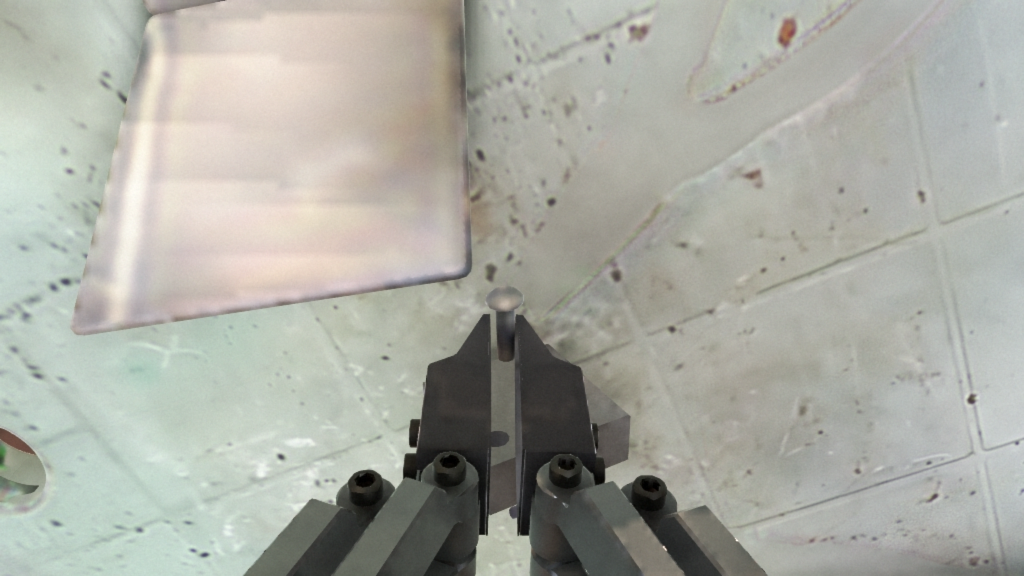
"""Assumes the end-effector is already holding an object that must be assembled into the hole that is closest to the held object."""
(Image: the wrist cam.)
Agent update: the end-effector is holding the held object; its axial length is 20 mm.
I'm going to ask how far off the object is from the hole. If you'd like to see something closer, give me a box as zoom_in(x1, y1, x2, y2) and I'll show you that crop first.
zoom_in(350, 210, 590, 450)
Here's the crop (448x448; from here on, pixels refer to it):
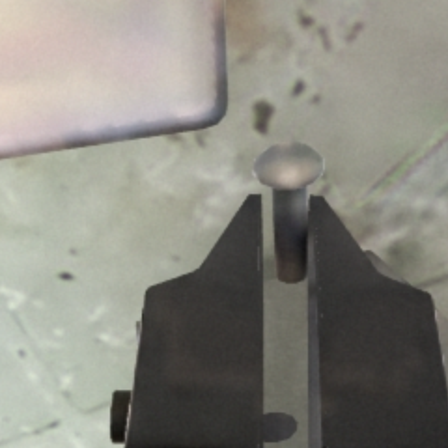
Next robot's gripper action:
Tilt the object's tail end 9 degrees away from the camera, pivoting on its leading end. Move the object 3.6 mm left and 1.6 mm away from the camera. Then guide it straight in.
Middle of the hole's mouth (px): (273,427)
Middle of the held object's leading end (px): (292,273)
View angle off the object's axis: 49 degrees
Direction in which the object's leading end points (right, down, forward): [0.02, 0.81, 0.58]
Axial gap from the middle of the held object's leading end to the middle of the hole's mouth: 27.4 mm
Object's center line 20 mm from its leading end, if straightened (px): (287,141)
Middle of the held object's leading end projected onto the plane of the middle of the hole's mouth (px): (298,433)
